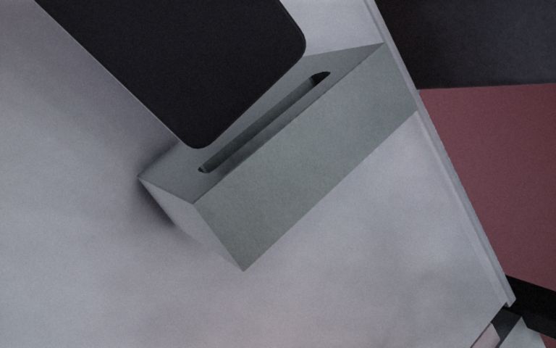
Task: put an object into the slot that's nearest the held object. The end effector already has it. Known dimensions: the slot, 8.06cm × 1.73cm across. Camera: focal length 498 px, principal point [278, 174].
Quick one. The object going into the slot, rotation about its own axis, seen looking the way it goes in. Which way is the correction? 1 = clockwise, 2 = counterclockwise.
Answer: 2

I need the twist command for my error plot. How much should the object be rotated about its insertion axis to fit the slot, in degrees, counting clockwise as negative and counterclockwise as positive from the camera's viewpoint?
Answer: 15°

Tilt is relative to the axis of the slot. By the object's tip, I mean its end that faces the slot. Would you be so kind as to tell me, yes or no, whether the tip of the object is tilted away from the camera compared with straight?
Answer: Yes

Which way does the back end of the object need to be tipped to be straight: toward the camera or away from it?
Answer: The back end needs to be tipped away from the camera.

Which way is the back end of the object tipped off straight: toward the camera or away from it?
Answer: The back end is tipped toward the camera.

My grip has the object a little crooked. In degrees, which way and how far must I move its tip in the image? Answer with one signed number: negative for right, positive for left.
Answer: 9°

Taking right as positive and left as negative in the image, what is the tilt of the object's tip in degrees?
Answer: 9°
